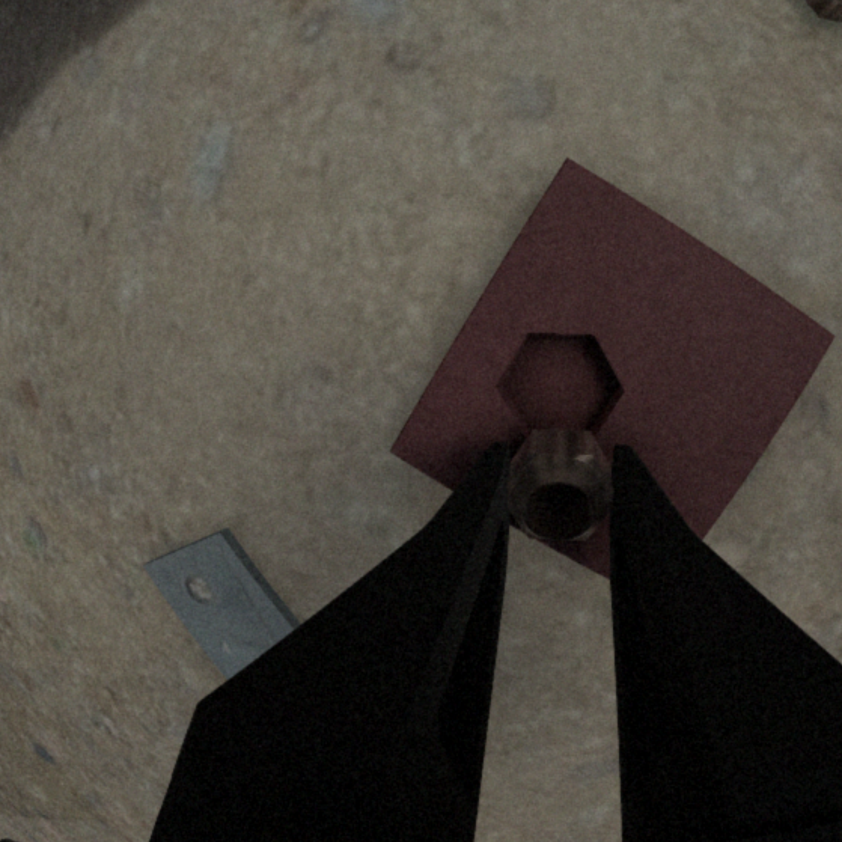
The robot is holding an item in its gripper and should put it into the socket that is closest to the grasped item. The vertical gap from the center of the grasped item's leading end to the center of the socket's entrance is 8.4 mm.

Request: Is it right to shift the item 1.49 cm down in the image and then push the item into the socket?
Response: Not yet. That move goes the wrong way. Tilt the item's back end 12° up in the image, pivoting on its leading end. Shift the item 1.49 cm up in the image. Then guide it straight in.
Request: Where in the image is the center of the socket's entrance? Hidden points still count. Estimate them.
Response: [560, 389]
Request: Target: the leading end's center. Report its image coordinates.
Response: [560, 469]
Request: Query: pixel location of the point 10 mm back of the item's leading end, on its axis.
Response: [559, 496]
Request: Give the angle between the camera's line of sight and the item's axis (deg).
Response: 30
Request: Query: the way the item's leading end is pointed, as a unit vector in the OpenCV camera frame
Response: [0.04, -0.29, 0.96]
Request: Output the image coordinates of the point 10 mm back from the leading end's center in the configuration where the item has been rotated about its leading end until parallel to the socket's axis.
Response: [560, 486]
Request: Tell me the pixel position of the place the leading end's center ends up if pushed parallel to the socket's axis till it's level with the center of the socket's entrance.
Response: [560, 457]
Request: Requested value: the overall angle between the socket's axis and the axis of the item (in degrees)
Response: 12
